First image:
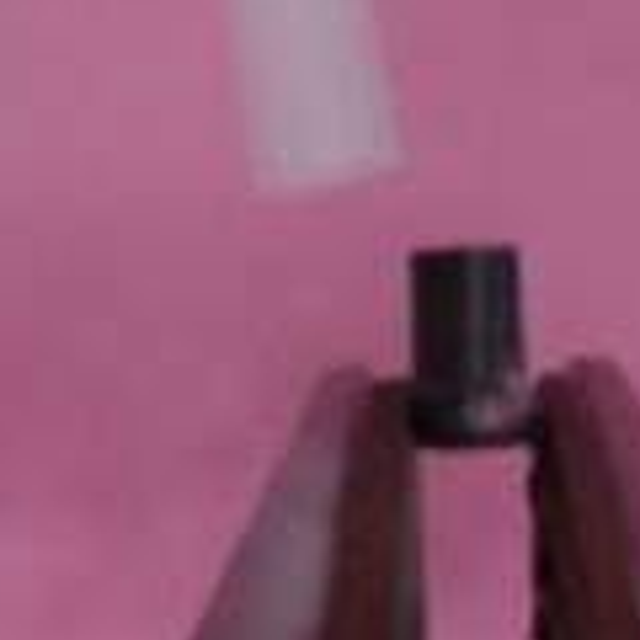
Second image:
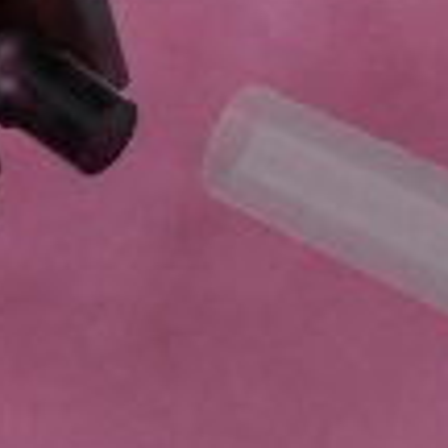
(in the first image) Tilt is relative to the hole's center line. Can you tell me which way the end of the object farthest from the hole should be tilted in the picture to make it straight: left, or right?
Right
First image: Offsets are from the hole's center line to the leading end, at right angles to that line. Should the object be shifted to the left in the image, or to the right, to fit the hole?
It should be shifted to the left.
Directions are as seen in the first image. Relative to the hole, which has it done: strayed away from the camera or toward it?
toward
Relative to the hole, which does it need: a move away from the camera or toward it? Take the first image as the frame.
away
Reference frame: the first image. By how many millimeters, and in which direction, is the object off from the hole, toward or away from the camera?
3.5 mm toward the camera
